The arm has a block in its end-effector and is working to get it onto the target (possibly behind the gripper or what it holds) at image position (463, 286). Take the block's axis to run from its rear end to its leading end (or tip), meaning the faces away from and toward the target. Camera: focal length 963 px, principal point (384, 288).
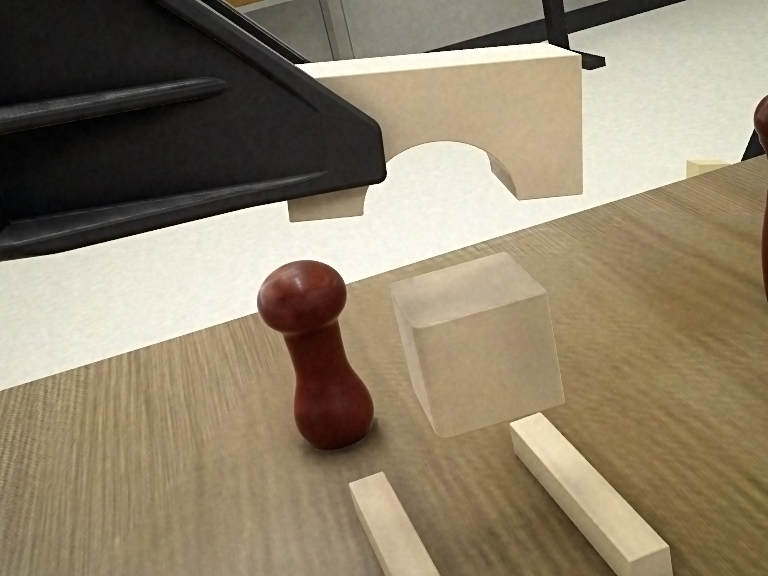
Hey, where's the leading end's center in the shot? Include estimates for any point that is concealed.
(428, 193)

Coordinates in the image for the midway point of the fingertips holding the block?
(375, 135)

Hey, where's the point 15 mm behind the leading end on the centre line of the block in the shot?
(424, 125)

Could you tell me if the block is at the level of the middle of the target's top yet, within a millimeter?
no

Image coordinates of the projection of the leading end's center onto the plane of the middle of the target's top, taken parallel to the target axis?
(448, 284)

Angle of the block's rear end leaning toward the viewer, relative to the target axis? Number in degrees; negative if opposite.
-4

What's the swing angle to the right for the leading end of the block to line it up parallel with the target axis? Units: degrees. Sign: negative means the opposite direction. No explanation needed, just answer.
8

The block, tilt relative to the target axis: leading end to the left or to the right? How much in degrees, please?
8 degrees left

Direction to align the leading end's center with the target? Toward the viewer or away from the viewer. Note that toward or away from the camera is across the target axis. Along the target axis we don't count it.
toward

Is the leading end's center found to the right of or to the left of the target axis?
left

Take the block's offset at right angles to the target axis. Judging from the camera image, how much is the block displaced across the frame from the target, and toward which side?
3.2 mm toward the left

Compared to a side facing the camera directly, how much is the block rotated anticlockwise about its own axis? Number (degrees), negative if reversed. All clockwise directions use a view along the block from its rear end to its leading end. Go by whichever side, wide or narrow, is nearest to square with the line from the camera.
6

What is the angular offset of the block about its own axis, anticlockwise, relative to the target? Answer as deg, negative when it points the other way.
-6

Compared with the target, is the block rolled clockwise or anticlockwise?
clockwise
